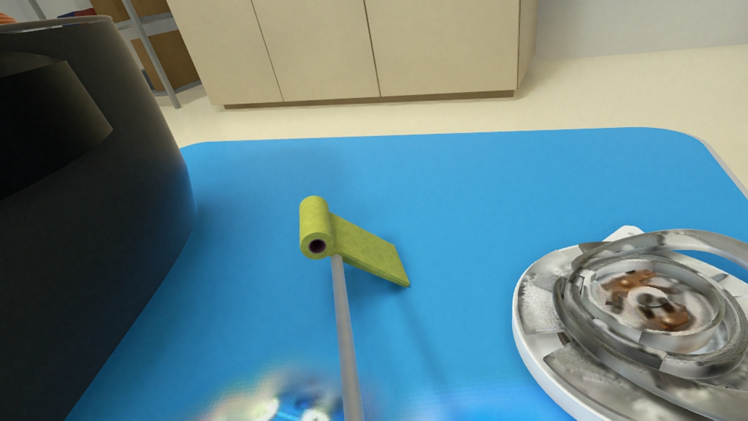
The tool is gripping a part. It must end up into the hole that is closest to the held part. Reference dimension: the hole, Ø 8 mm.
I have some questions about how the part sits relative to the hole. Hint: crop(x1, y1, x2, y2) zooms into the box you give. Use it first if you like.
crop(270, 210, 370, 310)
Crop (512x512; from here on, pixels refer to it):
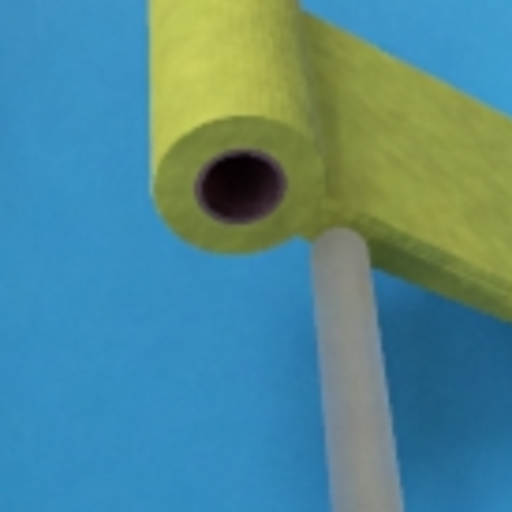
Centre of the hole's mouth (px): (240, 186)
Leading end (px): (338, 250)
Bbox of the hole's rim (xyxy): [201, 154, 279, 218]
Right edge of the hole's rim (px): (280, 181)
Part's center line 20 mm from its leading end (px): (352, 364)
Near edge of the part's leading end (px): (335, 225)
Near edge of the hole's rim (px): (236, 154)
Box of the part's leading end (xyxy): [309, 225, 367, 275]
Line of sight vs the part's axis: 33 degrees
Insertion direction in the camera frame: [-0.19, -0.50, 0.85]
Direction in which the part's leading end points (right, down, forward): [-0.16, -0.42, 0.89]
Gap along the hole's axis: 1.4 mm
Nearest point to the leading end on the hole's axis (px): (241, 195)
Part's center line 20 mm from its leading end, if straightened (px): (359, 379)
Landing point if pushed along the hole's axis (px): (337, 242)
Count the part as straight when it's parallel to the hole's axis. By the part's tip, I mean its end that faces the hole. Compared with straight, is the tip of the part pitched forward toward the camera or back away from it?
The tip is pitched back away from the camera.
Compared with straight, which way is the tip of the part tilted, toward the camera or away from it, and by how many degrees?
Away from the camera, 6°
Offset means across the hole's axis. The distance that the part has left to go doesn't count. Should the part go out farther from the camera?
No
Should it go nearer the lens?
Yes
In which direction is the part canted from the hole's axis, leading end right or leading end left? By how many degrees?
1 degree right
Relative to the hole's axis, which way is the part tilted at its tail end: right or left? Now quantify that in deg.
1 degree left
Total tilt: 6 degrees
